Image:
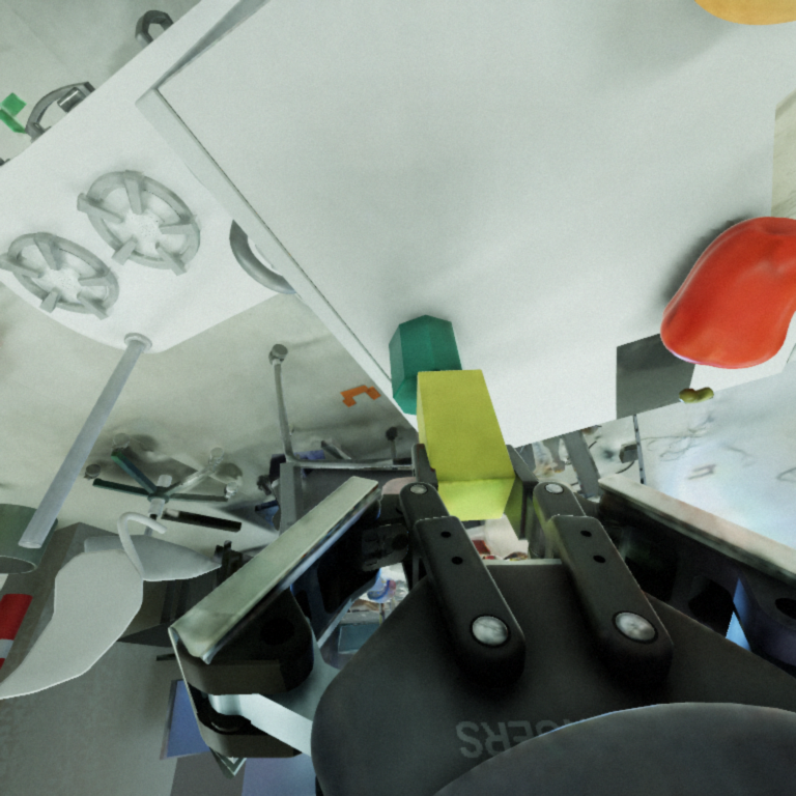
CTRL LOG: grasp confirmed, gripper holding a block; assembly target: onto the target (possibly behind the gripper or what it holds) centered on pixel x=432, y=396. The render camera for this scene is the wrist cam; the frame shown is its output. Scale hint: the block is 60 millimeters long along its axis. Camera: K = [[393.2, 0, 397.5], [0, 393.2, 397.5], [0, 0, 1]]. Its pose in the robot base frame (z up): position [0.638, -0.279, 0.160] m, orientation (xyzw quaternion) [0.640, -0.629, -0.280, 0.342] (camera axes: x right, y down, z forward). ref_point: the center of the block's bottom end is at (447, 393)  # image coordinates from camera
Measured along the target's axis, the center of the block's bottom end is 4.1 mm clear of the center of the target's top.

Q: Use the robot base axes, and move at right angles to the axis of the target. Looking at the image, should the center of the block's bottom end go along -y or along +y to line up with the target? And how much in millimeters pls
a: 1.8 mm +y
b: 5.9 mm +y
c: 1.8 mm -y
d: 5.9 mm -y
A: b

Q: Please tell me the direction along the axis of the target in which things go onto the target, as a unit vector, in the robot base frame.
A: [0.00, 0.00, -1.00]

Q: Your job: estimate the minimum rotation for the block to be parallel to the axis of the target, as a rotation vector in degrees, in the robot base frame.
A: [1, -8, 0]

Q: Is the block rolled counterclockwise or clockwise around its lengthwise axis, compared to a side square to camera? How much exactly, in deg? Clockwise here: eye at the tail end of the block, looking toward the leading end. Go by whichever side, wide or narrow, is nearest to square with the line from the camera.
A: Clockwise, 13°

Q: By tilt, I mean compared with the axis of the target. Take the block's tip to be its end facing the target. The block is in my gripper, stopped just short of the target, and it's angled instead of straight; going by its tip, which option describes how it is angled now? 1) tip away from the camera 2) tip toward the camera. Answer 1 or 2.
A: 1

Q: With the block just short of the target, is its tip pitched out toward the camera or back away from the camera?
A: Back away from the camera

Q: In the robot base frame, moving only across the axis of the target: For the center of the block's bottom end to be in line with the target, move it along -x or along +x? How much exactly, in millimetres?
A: -x, 7.4 mm

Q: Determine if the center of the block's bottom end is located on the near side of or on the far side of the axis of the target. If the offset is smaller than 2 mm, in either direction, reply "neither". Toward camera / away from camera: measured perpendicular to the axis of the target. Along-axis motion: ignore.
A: Near side

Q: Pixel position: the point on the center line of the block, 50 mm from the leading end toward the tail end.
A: (465, 480)

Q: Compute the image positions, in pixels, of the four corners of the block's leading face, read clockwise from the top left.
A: (417, 371), (481, 368), (473, 412), (416, 415)

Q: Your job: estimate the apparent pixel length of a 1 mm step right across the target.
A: 2.0

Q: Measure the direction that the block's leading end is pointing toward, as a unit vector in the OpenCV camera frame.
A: [-0.05, -0.70, 0.71]

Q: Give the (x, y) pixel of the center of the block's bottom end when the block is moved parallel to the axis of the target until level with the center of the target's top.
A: (446, 386)
